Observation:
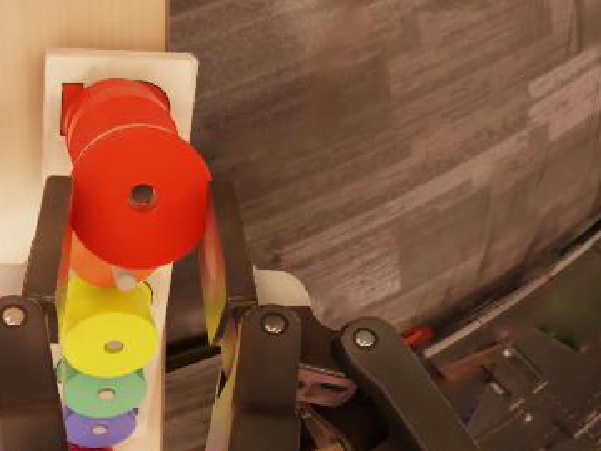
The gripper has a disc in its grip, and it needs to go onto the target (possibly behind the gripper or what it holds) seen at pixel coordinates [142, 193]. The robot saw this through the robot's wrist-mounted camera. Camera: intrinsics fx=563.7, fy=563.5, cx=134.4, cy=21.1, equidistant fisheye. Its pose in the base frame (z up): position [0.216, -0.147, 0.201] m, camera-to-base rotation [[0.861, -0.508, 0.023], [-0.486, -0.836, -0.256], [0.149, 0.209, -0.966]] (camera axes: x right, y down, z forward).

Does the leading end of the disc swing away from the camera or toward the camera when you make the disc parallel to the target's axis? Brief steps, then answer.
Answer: If it were straight, the disc would be seen about 31° from end-on
It's seen about 12° from end-on
Its tail end leans 31 - 12 = 19° toward the camera, so its leading end points away from the camera
Final answer: toward
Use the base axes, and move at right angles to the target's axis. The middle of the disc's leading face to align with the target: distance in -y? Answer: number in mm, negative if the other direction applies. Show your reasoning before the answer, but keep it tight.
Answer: Move right ≈ 0.9 mm, along [0.97, -0.24, 0.00]
Move away from the camera ≈ 5.7 mm, along [-0.24, -0.97, 0.00]
y: 0.9 × -0.24 + 5.7 × -0.97 = -5.7 mm
Final answer: +5.7
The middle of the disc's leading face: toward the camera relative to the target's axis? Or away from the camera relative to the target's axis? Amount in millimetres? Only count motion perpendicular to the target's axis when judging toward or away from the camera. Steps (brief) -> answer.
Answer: Leading end at [138, 192], target at [142, 193]
Gap along the axis ≈ 8.4 mm
Pushed straight on, it lands at [134, 177]
Its miss has a component of 17.5 px toward the camera
Scale that way ≈ 3.07 px/mm
Offset = 17.5 / 3.07 = 5.7 mm
Final answer: toward, 5.7 mm
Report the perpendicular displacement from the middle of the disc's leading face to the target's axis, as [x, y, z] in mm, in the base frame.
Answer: [-0.5, -5.7, 0.0]
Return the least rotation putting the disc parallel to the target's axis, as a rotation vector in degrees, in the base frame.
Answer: [19, -3, 0]
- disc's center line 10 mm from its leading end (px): [140, 200]
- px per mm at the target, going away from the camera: 3.0
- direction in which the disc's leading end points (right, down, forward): [-0.04, 0.10, 0.99]
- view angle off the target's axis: 31 degrees
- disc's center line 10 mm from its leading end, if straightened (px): [145, 211]
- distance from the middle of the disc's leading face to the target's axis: 5.8 mm
